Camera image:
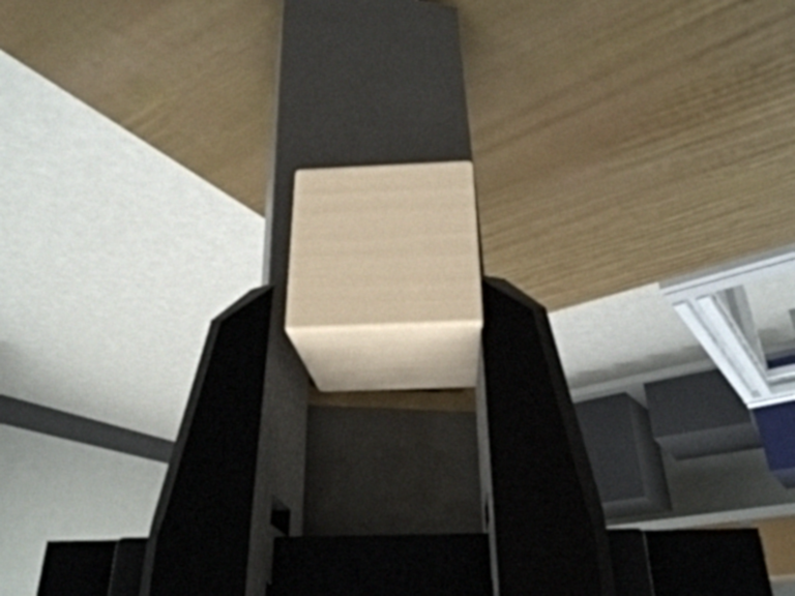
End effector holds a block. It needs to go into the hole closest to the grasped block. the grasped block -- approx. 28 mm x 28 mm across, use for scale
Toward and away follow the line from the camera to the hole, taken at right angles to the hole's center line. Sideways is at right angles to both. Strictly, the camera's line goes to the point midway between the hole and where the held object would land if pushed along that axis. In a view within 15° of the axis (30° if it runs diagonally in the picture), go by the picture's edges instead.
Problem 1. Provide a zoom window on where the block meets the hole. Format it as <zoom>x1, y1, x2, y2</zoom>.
<zoom>260, 170, 610, 520</zoom>
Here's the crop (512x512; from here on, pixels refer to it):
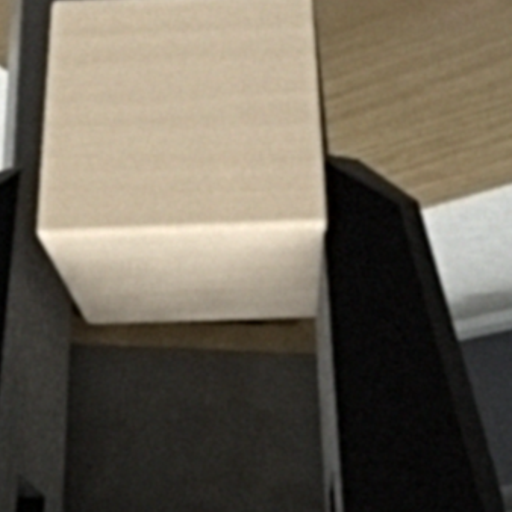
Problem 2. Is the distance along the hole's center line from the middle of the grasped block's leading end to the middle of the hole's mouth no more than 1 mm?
no
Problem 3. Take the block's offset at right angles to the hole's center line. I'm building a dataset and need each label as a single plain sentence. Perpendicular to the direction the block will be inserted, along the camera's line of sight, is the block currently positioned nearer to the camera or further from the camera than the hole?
It is positioned nearer to the camera.
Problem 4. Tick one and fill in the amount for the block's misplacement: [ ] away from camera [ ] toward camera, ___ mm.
Toward camera, 8.8 mm
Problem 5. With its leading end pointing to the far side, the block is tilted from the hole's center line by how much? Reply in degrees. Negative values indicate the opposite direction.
9
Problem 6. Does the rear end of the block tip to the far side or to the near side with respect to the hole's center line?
near side
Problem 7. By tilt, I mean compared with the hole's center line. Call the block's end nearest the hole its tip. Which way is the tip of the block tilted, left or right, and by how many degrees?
Right, 15 degrees
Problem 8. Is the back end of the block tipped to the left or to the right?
left
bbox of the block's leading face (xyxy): [86, 113, 319, 325]
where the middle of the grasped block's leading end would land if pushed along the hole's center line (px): (171, 270)
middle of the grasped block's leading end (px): (201, 215)
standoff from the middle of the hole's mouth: 18.3 mm
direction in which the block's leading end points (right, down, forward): [0.08, 0.43, 0.90]
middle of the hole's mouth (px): (185, 216)
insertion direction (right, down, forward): [-0.23, 0.45, 0.86]
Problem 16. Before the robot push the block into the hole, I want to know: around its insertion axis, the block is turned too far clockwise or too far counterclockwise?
Too far clockwise
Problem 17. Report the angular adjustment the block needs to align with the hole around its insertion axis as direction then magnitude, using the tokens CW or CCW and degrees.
CCW 2
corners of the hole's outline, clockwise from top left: (76, 111), (283, 130), (300, 326), (71, 316)
